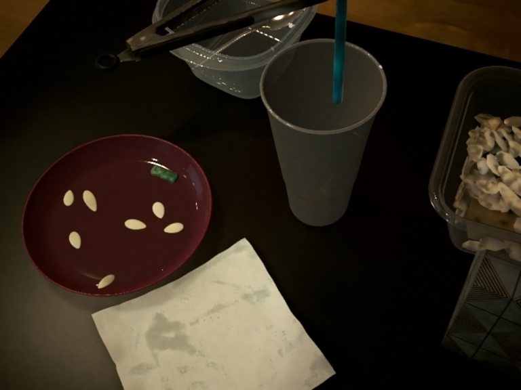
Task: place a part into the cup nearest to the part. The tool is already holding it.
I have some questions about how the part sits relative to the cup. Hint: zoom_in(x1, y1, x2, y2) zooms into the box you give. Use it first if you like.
zoom_in(190, 0, 480, 290)
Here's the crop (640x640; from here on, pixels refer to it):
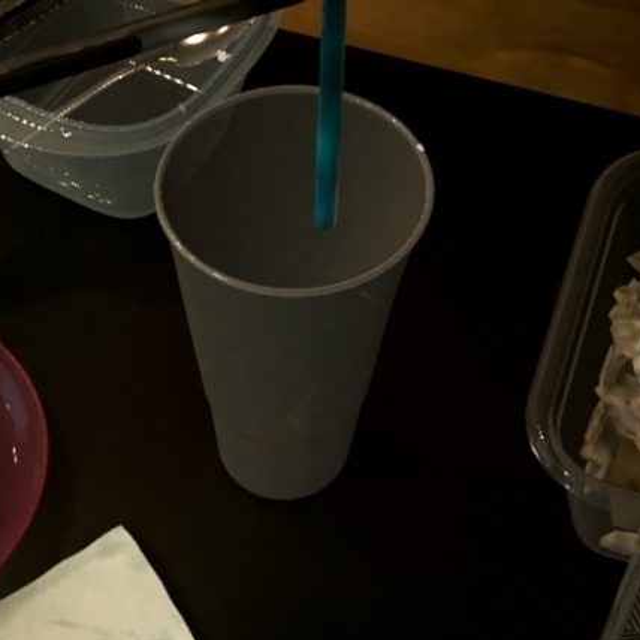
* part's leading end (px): (325, 224)
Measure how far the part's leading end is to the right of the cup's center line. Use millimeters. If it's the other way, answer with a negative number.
12
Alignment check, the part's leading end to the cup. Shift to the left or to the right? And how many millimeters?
12 mm left
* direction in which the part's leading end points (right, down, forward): [0.07, 0.55, 0.83]
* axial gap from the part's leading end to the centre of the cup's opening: 0 mm
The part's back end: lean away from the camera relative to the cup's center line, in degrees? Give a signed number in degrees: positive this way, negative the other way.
0.5
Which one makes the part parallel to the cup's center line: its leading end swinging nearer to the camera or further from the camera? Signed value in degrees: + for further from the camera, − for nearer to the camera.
0.5
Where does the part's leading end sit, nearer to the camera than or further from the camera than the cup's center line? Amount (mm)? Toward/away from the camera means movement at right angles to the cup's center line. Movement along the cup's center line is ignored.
18 mm nearer
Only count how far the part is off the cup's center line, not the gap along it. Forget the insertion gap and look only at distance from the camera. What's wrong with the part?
Too close to the camera.
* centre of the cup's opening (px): (293, 183)
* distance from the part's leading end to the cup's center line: 22 mm
